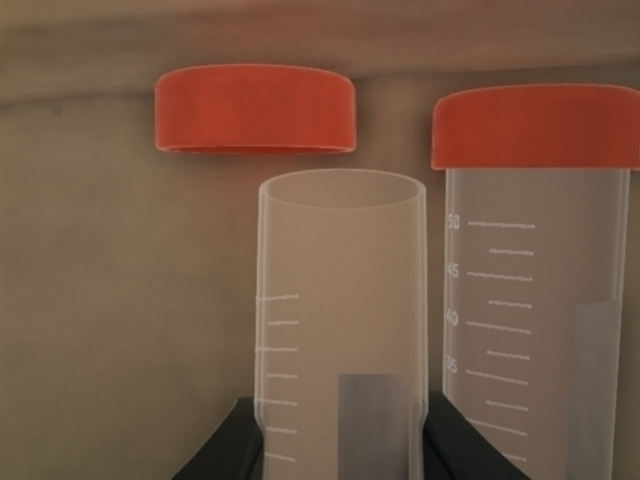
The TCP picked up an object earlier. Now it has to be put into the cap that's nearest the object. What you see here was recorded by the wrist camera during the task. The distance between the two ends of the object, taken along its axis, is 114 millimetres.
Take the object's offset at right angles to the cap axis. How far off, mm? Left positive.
-15.2 mm
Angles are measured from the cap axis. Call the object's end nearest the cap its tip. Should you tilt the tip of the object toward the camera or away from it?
toward
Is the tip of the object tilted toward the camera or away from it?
away
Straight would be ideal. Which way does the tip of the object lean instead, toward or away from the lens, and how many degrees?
Away from the lens, 15.1°
